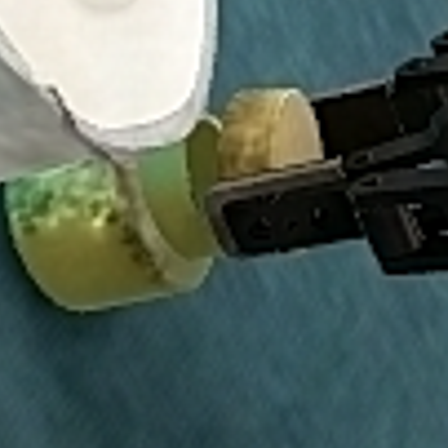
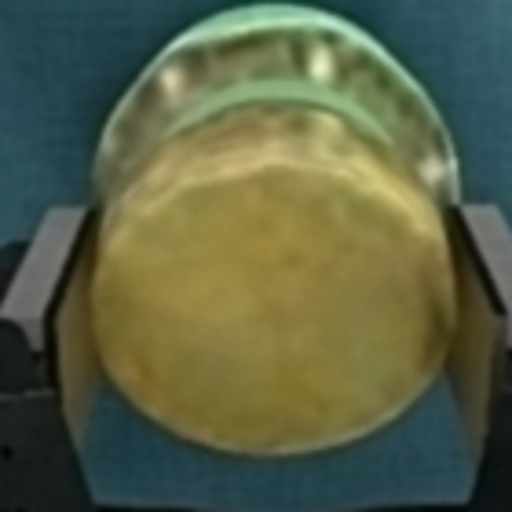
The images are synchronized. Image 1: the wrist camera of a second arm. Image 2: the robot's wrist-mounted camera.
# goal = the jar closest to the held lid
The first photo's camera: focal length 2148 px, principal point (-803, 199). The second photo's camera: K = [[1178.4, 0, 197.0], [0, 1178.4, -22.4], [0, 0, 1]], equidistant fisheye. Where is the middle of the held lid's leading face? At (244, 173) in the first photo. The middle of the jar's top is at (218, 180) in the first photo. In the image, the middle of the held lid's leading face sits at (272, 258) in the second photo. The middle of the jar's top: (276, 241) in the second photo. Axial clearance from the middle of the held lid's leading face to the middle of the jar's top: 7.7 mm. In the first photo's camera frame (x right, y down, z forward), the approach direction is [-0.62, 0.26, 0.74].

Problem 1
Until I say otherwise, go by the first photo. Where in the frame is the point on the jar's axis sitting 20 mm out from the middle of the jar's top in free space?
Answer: (287, 161)

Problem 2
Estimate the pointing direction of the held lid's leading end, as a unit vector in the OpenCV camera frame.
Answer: [-0.73, 0.03, 0.68]

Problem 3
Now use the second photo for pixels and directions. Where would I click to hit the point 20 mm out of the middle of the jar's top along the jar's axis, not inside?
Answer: (277, 291)

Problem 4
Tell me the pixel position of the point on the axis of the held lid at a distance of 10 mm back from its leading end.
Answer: (272, 302)

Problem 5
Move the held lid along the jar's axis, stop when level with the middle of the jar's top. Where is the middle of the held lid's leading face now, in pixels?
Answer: (272, 240)

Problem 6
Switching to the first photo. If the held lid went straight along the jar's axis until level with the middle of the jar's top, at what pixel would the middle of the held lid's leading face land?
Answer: (218, 180)

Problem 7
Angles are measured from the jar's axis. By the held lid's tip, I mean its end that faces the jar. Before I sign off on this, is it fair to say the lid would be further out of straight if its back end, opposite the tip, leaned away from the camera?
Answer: Yes

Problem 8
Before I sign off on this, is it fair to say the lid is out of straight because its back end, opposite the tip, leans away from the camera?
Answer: Yes

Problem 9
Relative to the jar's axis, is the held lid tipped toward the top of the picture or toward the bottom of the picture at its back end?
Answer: Down

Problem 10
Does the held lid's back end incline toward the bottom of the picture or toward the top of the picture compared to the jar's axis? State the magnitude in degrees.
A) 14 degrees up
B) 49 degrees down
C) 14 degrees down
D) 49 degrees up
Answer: C
